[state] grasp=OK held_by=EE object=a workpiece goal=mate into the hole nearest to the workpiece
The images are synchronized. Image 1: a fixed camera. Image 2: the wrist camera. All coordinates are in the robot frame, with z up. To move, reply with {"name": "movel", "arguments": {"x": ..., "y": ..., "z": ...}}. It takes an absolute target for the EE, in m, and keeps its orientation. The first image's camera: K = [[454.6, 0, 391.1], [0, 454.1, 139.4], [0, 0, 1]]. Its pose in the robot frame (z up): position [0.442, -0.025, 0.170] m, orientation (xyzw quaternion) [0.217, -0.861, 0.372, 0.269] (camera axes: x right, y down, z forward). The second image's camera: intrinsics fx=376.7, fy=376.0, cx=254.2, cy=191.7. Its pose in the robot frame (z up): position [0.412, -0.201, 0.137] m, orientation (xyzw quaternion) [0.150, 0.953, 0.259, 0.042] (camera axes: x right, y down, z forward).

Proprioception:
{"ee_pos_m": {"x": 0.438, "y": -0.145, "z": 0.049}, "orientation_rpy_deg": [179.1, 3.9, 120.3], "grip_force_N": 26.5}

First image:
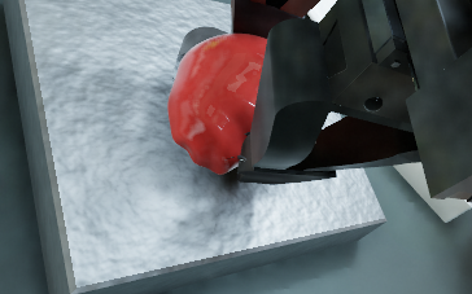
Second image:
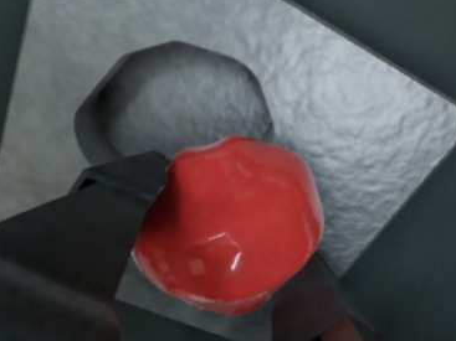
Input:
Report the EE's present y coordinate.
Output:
-0.145 m
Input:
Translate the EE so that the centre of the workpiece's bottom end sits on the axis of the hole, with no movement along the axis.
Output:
{"name": "movel", "arguments": {"x": 0.445, "y": -0.169, "z": 0.049}}
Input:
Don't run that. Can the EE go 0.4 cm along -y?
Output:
{"name": "movel", "arguments": {"x": 0.438, "y": -0.149, "z": 0.049}}
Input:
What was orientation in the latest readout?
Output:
[179.1, 3.9, 120.3]
